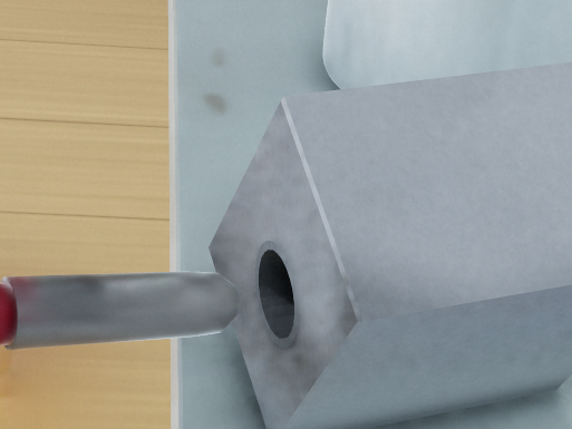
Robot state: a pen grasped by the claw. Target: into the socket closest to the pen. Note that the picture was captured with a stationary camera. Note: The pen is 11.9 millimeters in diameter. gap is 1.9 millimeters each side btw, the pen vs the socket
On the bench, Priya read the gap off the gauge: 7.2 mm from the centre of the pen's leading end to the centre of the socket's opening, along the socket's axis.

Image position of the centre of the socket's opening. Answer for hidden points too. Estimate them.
(276, 294)
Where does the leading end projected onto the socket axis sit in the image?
(237, 300)
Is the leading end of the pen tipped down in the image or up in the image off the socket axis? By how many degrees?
down, 6°
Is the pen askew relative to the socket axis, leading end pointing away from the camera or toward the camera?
away
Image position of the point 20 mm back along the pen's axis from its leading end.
(127, 307)
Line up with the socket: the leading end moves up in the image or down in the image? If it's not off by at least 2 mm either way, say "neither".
neither
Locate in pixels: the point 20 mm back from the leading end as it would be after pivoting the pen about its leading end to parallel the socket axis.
(125, 319)
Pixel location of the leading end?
(236, 301)
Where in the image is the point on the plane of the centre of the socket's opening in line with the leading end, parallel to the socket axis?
(274, 295)
